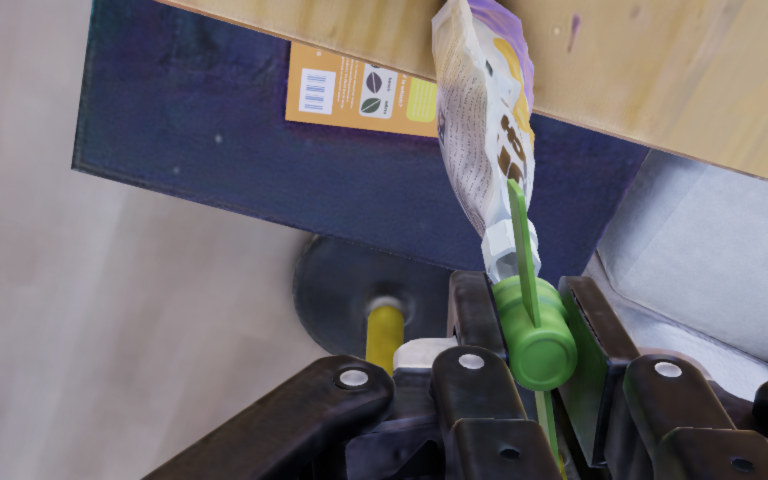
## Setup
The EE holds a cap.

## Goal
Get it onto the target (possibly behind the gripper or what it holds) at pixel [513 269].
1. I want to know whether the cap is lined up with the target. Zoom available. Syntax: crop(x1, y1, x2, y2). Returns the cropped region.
crop(370, 150, 680, 460)
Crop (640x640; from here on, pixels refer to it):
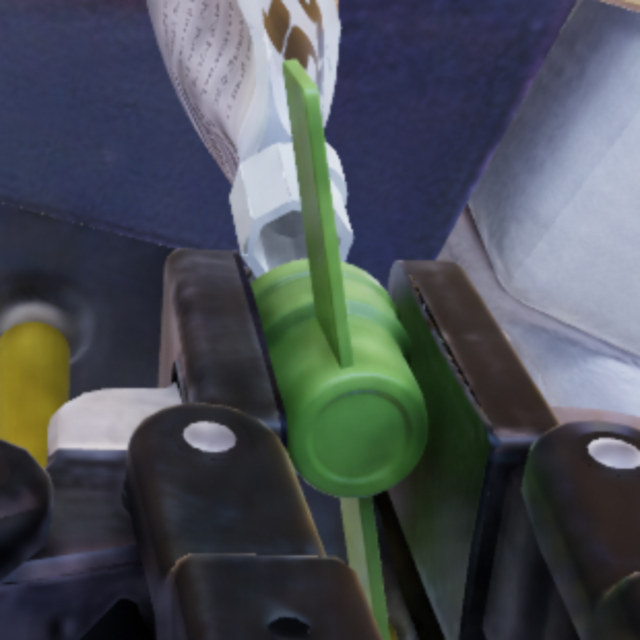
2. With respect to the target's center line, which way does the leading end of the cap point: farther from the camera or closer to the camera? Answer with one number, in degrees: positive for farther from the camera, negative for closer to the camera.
10
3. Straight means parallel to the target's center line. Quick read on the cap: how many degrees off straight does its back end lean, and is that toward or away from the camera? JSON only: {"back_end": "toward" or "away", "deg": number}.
{"back_end": "toward", "deg": 10}
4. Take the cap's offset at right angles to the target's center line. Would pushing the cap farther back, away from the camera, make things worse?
No
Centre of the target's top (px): (297, 246)
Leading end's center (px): (307, 339)
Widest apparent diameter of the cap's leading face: 184 px
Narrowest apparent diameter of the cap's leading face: 159 px
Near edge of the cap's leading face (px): (286, 260)
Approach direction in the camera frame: [0.00, -0.54, 0.84]
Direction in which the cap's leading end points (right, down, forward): [-0.09, -0.35, 0.93]
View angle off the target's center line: 36°
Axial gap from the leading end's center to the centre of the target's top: 22 mm
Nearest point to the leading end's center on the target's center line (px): (326, 368)
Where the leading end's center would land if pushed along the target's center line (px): (279, 219)
